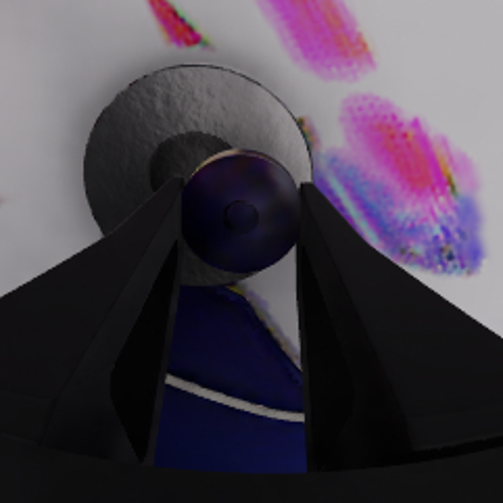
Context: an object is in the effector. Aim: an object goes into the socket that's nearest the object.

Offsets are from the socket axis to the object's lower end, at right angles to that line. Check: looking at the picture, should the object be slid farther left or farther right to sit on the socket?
Farther left
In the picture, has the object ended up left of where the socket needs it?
No
